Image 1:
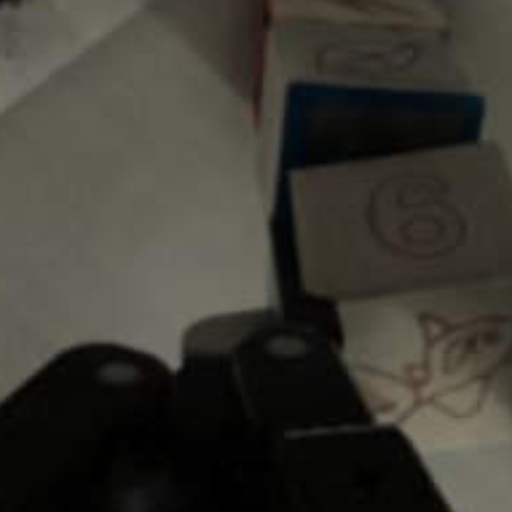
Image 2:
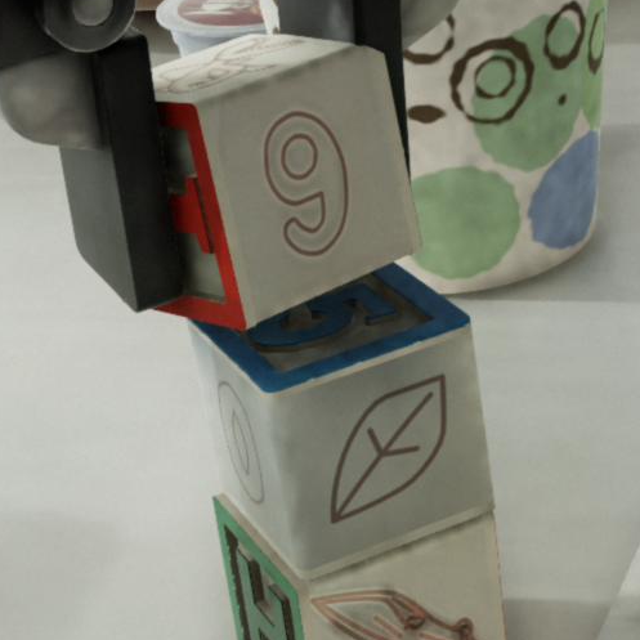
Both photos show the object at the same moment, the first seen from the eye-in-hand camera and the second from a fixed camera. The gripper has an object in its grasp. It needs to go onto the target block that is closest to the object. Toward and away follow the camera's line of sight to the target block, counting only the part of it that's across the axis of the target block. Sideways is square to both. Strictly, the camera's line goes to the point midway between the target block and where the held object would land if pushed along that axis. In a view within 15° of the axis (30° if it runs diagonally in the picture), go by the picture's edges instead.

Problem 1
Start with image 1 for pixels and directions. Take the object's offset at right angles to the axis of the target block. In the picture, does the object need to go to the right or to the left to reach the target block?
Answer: It needs to go to the left.
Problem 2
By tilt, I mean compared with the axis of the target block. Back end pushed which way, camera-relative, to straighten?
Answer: Toward the camera.
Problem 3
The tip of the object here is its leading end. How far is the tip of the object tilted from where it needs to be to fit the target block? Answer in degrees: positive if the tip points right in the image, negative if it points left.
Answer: +4°
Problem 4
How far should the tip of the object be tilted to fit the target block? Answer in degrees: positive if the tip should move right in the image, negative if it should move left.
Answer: -4°
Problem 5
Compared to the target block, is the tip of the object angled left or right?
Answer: Right.
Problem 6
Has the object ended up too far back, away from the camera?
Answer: Yes
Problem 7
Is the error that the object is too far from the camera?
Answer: Yes
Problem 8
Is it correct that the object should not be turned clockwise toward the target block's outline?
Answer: No
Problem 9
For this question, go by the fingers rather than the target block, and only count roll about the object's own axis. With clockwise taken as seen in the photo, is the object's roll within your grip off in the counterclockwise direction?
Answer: Yes
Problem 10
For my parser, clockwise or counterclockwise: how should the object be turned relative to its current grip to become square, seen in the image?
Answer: clockwise
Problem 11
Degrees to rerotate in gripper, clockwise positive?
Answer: +12°
